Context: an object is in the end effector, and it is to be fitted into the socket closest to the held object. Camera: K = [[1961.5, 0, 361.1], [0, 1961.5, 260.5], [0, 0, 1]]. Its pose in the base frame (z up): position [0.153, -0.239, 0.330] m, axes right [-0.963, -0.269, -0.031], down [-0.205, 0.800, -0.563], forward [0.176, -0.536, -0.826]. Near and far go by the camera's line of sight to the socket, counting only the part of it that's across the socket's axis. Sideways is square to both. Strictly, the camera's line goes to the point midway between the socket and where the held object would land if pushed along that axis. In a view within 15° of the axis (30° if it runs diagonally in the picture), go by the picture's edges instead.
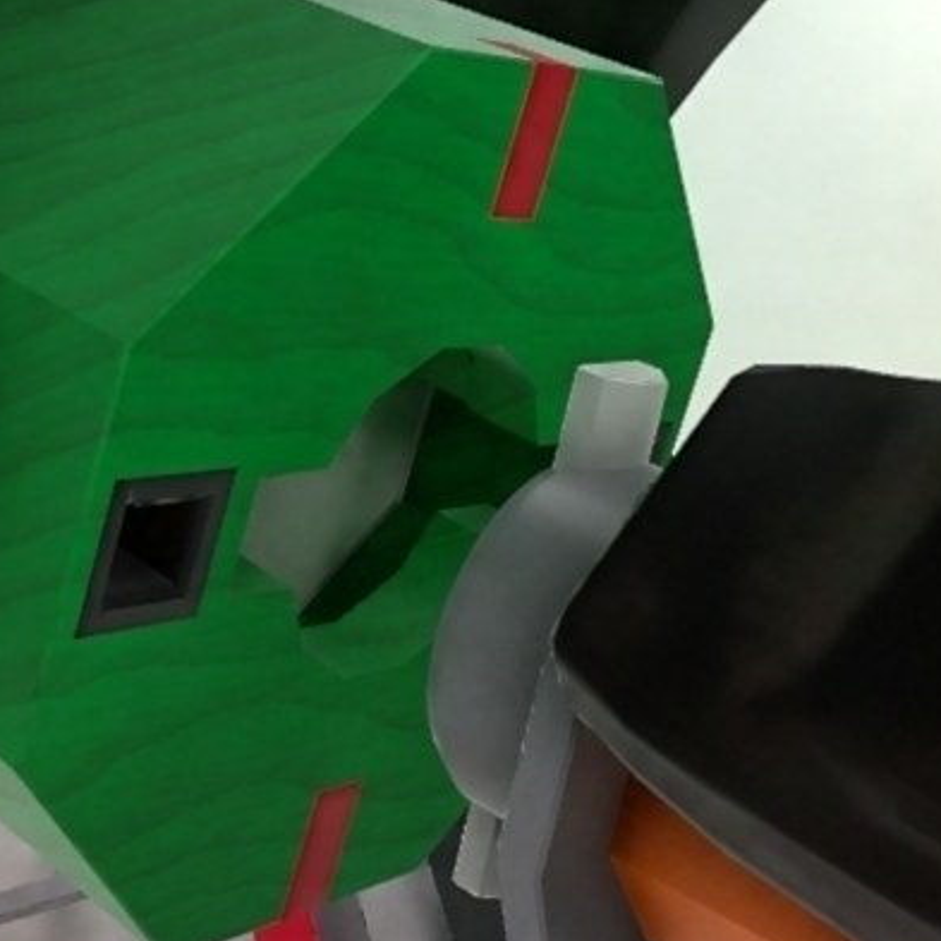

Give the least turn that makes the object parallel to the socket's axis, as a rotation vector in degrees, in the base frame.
[-2, -2, -3]
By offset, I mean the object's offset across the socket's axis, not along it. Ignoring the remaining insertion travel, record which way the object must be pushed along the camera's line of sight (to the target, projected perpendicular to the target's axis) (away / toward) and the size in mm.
Away, 4.9 mm
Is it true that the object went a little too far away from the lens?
No
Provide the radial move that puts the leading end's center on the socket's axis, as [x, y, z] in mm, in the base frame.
[-2.6, -3.4, -3.4]
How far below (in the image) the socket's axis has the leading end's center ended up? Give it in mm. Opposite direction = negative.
2.4
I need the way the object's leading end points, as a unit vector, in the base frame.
[0.88, -0.34, -0.32]
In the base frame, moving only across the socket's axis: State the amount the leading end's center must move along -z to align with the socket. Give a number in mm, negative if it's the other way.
3.4
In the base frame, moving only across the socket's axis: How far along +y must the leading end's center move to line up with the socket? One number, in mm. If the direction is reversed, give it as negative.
-3.4
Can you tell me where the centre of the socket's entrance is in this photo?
[421, 512]
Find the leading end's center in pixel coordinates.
[529, 615]
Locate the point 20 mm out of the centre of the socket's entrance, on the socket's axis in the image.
[650, 642]
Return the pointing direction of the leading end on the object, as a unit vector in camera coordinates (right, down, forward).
[-0.75, -0.27, 0.60]
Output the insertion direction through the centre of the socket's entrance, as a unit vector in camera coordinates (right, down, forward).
[-0.72, -0.34, 0.60]
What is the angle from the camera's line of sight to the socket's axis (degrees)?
58°
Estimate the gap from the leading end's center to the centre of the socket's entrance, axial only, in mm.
14.0 mm
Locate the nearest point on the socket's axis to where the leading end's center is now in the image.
[577, 600]
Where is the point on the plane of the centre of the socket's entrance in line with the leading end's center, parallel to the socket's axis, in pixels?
[371, 523]
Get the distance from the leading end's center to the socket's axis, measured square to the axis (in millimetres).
5.5 mm
